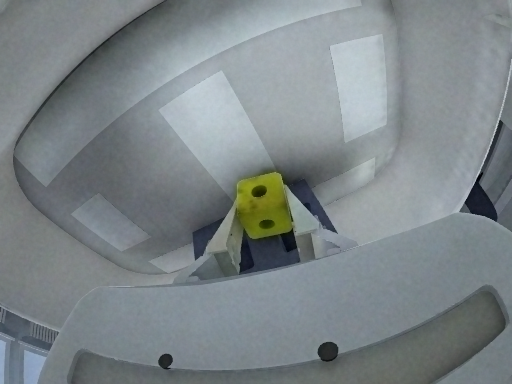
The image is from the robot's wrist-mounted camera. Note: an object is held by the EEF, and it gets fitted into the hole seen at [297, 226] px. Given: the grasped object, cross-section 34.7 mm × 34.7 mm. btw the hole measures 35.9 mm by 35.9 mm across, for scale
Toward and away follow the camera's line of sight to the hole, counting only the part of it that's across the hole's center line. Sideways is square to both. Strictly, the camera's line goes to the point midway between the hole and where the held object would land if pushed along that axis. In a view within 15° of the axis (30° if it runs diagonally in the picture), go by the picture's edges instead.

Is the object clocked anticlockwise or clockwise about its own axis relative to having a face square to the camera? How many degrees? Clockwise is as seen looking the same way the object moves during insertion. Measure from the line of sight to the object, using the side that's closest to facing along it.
Clockwise, 11.1°

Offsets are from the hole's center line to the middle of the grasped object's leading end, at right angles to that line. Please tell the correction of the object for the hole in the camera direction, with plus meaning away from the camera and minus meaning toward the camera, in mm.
-13.6 mm

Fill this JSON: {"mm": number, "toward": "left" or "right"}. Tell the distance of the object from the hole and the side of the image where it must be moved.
{"mm": 17.2, "toward": "right"}

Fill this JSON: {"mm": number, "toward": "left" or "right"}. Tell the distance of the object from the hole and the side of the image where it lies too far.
{"mm": 17.2, "toward": "left"}

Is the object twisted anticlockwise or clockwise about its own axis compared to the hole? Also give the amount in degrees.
Clockwise, 11.2°

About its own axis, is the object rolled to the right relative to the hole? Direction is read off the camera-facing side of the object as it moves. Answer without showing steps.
No

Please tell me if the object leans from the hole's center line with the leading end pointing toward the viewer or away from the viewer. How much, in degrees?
Toward, 0.1°

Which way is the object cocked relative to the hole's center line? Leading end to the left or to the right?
Left

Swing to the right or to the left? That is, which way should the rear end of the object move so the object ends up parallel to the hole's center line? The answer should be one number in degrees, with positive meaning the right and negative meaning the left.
-7.0

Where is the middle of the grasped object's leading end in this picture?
(269, 219)

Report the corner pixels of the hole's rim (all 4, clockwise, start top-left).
(271, 219), (308, 201), (326, 233), (284, 253)

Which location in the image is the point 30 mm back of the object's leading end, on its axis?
(260, 195)

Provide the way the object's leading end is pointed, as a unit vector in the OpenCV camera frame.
[0.26, 0.66, 0.70]

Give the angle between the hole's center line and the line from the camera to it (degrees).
32.2°

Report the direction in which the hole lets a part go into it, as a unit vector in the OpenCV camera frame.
[0.37, 0.60, 0.70]

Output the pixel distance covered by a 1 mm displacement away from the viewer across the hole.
1.0

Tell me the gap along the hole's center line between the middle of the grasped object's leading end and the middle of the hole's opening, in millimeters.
9.1 mm

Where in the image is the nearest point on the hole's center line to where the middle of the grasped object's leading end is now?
(295, 220)

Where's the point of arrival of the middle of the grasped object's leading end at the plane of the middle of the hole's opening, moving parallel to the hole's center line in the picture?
(273, 224)
